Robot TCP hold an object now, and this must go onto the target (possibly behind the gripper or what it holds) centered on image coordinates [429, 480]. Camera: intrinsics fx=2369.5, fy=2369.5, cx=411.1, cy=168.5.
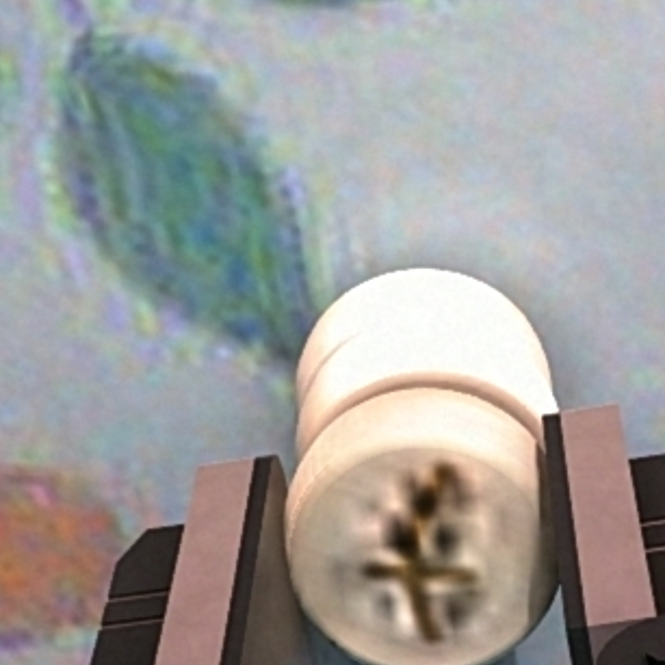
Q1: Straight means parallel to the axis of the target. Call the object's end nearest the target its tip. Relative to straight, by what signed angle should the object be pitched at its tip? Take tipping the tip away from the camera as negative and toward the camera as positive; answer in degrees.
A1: +7°
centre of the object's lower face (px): (426, 506)
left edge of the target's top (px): (297, 483)
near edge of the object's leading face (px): (425, 382)
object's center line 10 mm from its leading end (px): (424, 559)
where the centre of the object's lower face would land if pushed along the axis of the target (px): (426, 482)
